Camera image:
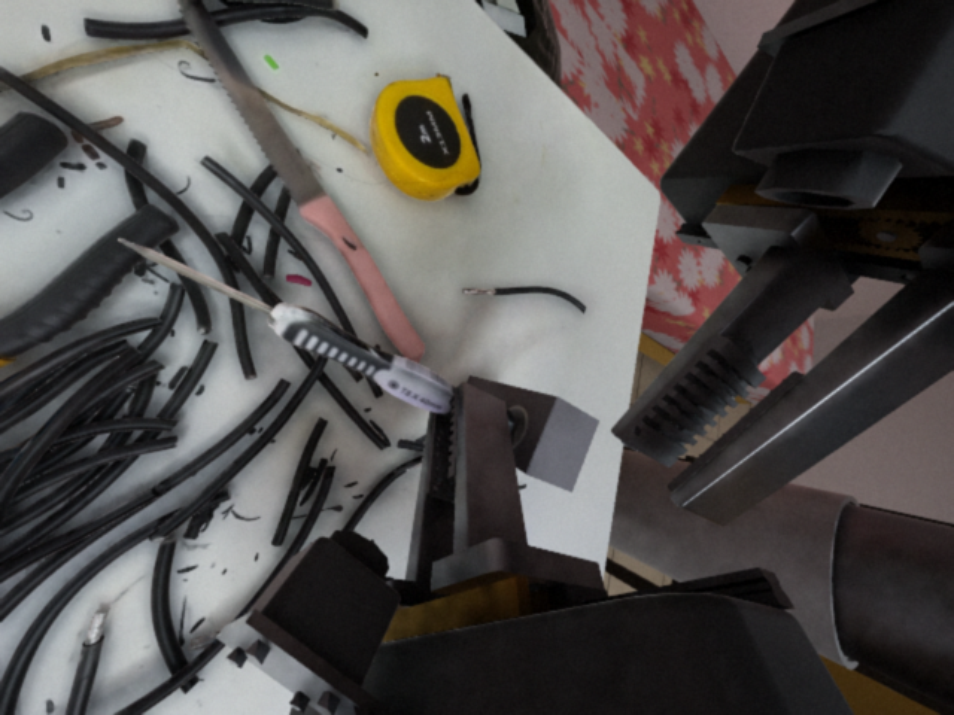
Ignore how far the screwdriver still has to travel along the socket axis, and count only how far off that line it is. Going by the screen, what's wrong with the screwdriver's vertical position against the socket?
It's low

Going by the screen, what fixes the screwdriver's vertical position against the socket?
Bring it higher

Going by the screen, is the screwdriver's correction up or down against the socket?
The correction is up on the screen.
